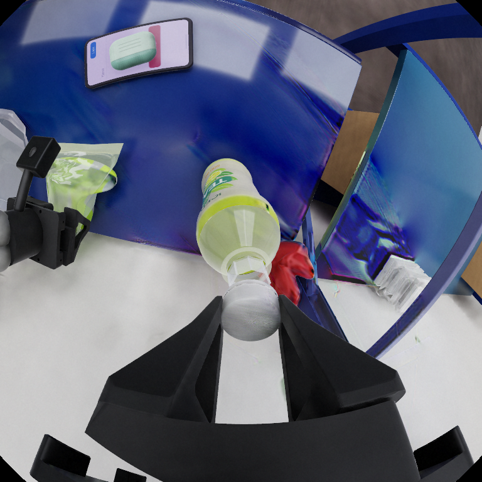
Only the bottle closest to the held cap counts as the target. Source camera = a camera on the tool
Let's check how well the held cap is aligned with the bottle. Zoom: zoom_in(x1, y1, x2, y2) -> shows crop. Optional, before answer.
zoom_in(190, 250, 290, 350)
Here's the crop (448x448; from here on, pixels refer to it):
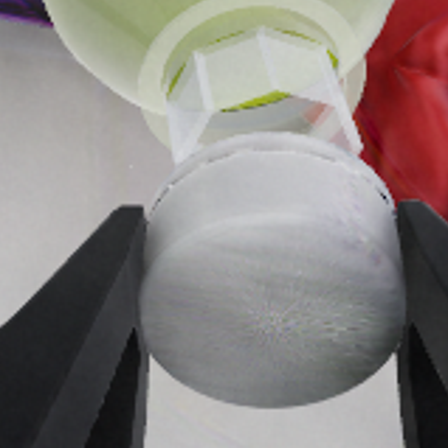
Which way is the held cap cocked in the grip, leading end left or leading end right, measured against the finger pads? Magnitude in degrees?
right, 1°
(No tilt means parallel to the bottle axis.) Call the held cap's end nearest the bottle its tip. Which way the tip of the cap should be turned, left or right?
It should be turned to the left.
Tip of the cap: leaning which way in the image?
Right
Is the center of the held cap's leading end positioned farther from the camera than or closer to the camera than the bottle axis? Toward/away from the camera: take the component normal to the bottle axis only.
farther
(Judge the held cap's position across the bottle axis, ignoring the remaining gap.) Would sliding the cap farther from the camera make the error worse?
Yes
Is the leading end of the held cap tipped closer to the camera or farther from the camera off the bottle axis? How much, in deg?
farther, 11°
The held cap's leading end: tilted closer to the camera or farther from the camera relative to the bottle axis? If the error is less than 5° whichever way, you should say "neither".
farther
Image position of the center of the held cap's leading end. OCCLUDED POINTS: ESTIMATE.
(272, 236)
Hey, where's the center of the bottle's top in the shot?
(270, 155)
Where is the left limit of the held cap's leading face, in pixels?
(150, 253)
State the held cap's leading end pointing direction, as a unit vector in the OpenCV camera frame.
[0.03, -0.38, 0.92]
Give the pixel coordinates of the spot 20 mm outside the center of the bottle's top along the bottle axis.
(301, 272)
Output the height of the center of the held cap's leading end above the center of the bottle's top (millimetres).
11.0 mm
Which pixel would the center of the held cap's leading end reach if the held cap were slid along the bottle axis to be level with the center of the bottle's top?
(257, 174)
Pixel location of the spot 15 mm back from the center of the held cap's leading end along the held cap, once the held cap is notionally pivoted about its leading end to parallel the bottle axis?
(295, 332)
